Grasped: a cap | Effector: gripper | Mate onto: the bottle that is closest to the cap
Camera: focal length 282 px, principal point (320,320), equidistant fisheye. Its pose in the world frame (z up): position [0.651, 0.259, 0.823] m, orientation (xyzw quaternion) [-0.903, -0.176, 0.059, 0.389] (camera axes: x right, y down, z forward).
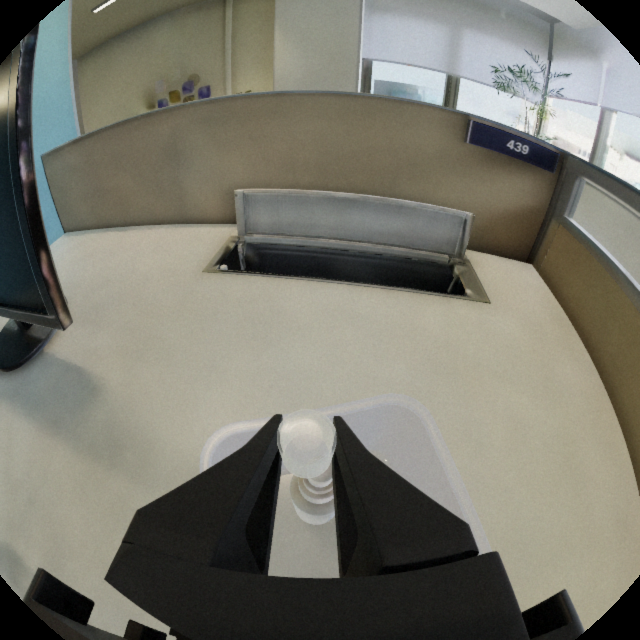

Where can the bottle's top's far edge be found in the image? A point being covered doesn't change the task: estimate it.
(321,454)

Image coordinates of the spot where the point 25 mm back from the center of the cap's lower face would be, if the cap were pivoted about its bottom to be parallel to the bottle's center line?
(306,432)

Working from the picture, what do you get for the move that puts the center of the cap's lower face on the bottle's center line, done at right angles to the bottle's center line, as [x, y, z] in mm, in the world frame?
[6.9, 0.4, 0.0]

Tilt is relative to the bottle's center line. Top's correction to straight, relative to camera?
3.6° away from the camera.

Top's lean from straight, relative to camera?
3.6° toward the camera.

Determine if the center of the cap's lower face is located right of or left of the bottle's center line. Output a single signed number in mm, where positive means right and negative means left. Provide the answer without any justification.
-7

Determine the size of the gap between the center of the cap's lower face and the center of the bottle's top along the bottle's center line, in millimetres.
13 mm

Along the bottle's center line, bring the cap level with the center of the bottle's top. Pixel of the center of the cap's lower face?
(307,463)

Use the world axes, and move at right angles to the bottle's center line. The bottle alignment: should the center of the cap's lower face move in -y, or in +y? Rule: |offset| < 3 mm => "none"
none

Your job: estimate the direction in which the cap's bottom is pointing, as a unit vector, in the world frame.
[-0.03, 0.06, -1.00]

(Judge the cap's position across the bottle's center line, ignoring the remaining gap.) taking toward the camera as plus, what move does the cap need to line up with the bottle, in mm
+2 mm

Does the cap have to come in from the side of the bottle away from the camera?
Yes

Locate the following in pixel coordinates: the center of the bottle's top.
(321,468)

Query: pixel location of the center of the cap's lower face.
(306,454)

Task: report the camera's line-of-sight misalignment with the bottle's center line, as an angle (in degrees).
16.3°

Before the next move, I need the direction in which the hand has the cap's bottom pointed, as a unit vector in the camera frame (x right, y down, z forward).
[-0.04, 0.68, 0.74]

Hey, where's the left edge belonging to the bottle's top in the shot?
(306,467)
